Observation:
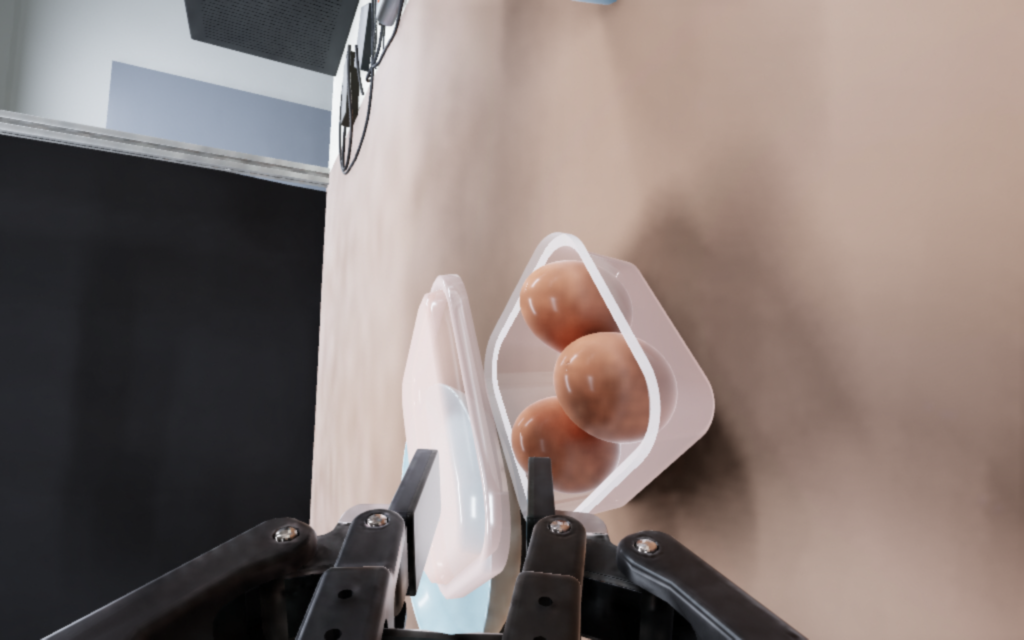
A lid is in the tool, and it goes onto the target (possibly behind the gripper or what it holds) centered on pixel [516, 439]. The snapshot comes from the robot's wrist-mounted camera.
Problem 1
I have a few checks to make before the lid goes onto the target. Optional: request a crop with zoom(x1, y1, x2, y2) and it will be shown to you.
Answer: zoom(170, 150, 660, 640)
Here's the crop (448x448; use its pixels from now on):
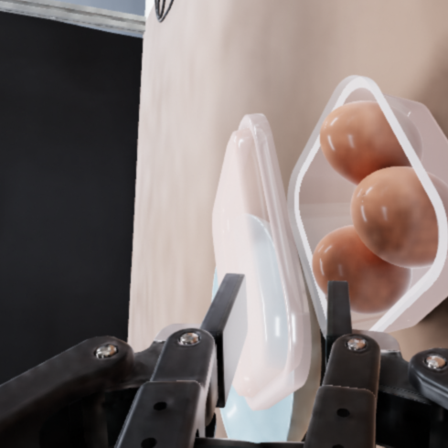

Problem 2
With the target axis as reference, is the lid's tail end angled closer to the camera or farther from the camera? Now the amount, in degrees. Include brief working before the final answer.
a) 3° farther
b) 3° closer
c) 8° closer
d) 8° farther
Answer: If it were straight, the lid would be seen about 69° from end-on
It's seen about 77° from end-on
Its tail end leans 77 - 69 = 8° farther from the camera, so its leading end points closer to the camera
Final answer: d

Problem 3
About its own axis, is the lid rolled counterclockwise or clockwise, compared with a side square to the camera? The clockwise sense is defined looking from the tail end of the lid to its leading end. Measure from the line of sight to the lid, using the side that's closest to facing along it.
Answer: counterclockwise

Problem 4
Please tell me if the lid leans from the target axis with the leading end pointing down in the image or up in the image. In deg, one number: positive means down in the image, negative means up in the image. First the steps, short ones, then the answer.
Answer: Leading end at (260, 263)
10 mm back along its center line: (236, 265)
If it were straight, that would be at (237, 264)
The difference has a component of 1.5 px down in the image
At about 2.5 px/mm, that's 1.5 / 2.5 = 0.6 mm
Its tail end leans asin(0.6 / 10) = 3° that way, so its leading end points up in the image
Final answer: -3
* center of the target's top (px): (316, 264)
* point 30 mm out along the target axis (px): (252, 267)
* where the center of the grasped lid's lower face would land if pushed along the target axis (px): (316, 260)
